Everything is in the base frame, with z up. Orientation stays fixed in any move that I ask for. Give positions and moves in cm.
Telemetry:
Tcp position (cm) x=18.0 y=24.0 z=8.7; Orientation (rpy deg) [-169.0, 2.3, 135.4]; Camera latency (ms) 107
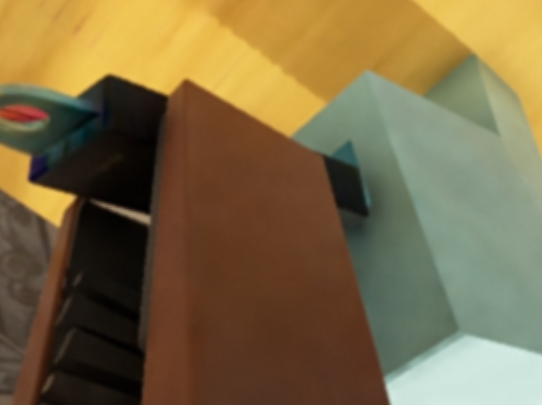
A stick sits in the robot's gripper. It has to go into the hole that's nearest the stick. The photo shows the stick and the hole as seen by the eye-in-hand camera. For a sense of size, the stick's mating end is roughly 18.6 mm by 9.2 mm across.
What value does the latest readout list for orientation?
[-169.0, 2.3, 135.4]
